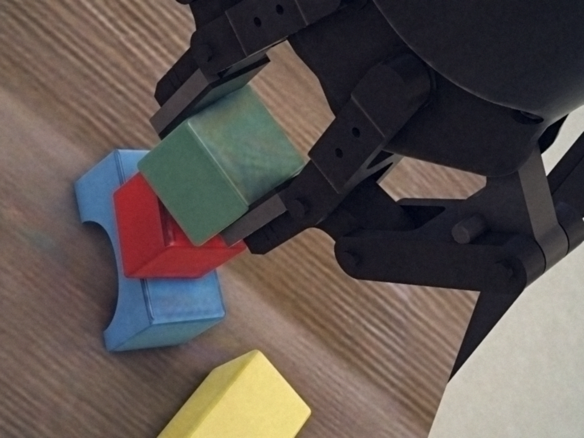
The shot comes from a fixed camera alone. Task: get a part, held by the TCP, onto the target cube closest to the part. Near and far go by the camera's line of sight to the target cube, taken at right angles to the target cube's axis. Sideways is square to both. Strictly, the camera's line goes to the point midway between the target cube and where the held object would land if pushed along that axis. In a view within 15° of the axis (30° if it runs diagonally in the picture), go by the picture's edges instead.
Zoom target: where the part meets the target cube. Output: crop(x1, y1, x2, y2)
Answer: crop(90, 60, 300, 270)
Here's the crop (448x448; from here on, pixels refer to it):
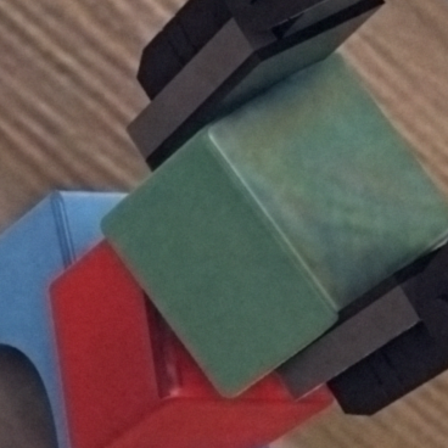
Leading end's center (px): [224, 267]
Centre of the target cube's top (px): [244, 303]
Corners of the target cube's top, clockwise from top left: [144, 199], [309, 217], [342, 403], [174, 395]
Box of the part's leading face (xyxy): [89, 137, 351, 405]
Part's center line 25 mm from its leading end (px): [322, 192]
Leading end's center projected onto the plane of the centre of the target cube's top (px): [200, 285]
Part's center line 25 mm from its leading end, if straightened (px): [322, 195]
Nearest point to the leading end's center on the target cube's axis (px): [268, 285]
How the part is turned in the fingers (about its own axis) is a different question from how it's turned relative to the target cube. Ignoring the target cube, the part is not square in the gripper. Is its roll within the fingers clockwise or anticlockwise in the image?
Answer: Anticlockwise
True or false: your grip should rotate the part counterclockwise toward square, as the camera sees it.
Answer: False
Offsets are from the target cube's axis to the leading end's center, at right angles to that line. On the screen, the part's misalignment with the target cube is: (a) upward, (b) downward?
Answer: (a) upward
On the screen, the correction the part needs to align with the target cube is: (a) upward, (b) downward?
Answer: (b) downward
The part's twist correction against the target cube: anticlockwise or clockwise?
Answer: The twist correction is clockwise.
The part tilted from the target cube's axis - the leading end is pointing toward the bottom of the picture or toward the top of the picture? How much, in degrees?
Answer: Down, 1 degree
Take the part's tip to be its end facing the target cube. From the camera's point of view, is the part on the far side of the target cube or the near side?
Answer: The near side
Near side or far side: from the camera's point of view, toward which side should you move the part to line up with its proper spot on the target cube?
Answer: Far side
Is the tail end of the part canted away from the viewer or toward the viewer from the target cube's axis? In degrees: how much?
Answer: Away, 1 degree
